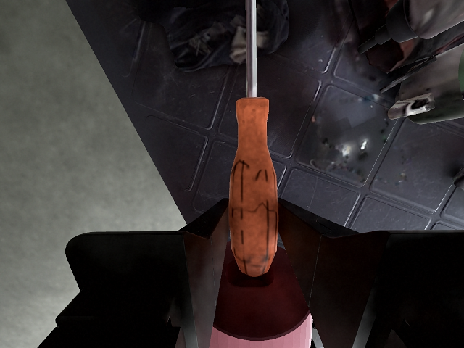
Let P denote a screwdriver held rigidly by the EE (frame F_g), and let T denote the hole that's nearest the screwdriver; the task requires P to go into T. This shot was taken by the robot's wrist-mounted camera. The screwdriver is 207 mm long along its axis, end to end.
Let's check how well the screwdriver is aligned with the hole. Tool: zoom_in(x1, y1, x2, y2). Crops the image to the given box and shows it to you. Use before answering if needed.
zoom_in(130, 80, 370, 320)
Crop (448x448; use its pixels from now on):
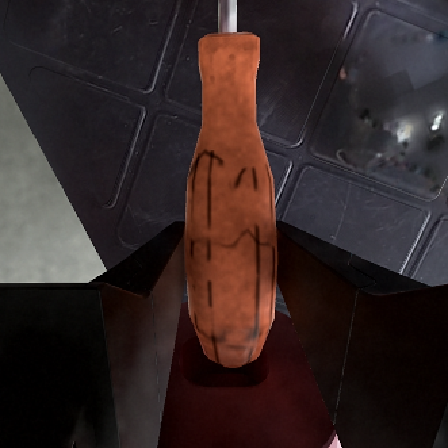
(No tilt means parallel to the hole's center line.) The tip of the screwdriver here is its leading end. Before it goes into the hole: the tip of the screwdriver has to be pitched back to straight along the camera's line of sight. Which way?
Away from the lens
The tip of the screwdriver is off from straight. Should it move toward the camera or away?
away
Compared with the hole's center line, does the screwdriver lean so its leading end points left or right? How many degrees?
0 degrees
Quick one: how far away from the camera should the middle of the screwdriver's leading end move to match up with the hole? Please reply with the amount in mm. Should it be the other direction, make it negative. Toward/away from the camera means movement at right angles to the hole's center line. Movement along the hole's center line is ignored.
0.6
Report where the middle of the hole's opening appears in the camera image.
[223, 357]
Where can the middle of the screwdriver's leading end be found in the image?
[231, 357]
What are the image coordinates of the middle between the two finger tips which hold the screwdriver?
[221, 234]
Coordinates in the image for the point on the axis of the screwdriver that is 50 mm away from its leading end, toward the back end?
[229, 221]
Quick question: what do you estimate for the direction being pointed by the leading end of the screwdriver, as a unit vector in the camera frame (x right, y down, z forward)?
[0.02, 0.99, 0.11]
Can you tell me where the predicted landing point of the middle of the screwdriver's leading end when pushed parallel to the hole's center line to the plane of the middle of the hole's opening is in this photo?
[231, 359]
